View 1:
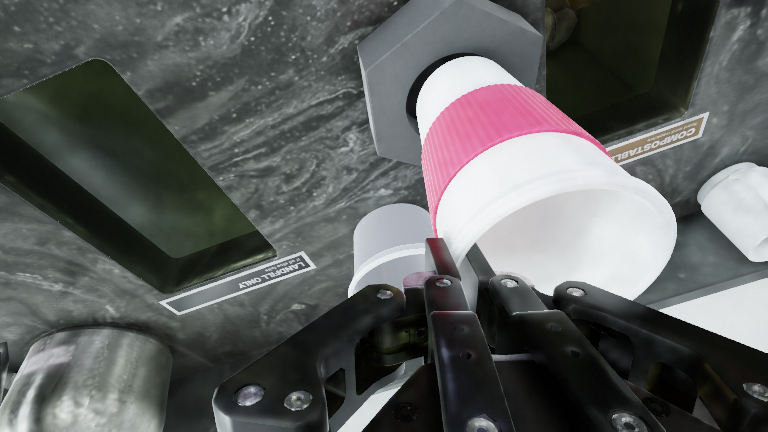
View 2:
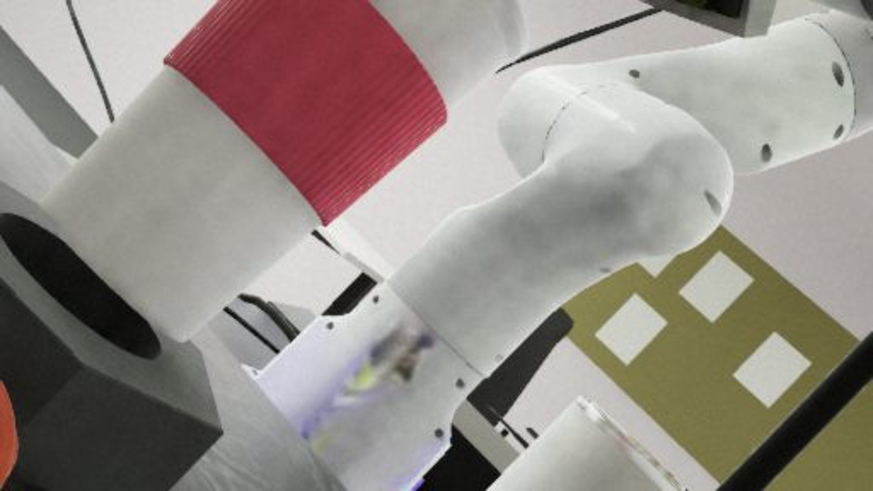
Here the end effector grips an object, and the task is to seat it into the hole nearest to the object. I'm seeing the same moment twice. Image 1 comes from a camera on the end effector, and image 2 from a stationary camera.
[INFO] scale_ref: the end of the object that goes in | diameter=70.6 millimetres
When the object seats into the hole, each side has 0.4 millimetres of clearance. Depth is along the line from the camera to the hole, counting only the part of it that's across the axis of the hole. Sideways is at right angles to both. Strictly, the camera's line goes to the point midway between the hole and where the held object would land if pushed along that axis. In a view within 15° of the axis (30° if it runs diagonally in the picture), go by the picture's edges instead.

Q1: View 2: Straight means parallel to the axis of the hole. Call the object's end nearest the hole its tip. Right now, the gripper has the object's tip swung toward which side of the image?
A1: Left

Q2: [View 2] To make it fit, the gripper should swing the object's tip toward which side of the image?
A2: Right

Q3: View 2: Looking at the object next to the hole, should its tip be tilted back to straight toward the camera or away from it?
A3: Its tip should be tilted back away from the camera.

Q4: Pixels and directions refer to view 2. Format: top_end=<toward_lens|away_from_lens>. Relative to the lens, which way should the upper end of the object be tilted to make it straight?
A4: top_end=toward_lens

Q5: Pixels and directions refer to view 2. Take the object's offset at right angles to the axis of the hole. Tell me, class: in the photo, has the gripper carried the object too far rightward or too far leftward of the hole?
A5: It has carried it too far rightward.

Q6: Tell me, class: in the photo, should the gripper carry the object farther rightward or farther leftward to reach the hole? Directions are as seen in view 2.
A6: It should carry it farther leftward.

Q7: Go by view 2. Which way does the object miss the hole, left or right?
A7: right
